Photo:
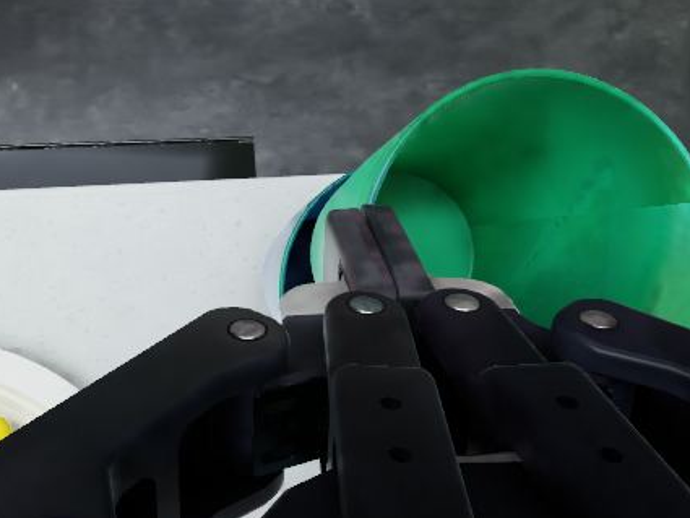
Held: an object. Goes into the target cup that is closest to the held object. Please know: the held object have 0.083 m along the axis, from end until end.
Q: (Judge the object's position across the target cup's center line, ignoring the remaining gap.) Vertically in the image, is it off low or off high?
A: High
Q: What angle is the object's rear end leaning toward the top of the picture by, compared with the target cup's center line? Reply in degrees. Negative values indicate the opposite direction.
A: 0
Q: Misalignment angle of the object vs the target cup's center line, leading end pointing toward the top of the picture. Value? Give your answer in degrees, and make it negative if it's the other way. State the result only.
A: 0
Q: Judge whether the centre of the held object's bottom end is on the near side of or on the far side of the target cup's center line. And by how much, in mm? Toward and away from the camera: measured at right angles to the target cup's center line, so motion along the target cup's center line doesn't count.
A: near side, 6 mm
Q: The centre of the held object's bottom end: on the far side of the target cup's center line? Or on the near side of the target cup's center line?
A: near side
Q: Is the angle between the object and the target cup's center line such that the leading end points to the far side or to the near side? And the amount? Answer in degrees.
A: 0°
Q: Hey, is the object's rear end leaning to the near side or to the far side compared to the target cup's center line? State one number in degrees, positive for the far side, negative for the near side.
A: 0
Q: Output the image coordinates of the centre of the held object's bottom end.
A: (393, 254)
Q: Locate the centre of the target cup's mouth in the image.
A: (407, 289)
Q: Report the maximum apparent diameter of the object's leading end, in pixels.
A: 173 px
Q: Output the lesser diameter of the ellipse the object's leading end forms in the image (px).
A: 164 px
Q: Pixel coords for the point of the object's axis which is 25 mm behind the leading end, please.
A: (428, 256)
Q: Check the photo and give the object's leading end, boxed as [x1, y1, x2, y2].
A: [309, 168, 474, 341]
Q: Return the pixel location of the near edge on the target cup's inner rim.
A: (284, 277)
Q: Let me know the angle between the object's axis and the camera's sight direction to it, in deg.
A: 21°
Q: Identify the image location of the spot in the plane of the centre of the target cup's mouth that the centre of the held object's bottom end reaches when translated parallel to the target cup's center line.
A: (390, 254)
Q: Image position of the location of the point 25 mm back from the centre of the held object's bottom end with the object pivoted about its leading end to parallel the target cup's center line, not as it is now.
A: (428, 255)
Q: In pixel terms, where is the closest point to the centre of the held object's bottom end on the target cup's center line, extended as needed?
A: (410, 290)
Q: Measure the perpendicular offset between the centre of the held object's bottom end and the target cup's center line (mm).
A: 12 mm
